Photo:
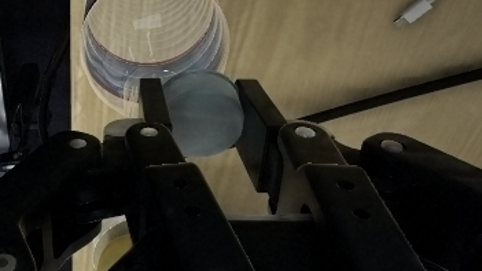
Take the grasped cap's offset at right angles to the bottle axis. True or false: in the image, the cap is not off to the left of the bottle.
True

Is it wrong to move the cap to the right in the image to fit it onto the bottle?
Yes

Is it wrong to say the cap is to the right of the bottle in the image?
No

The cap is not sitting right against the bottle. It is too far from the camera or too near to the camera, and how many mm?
Too near to the camera, by 2.7 mm.

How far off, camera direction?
2.7 mm too close to the camera.

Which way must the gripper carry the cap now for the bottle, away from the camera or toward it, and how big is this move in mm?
Away from the camera, 2.7 mm.
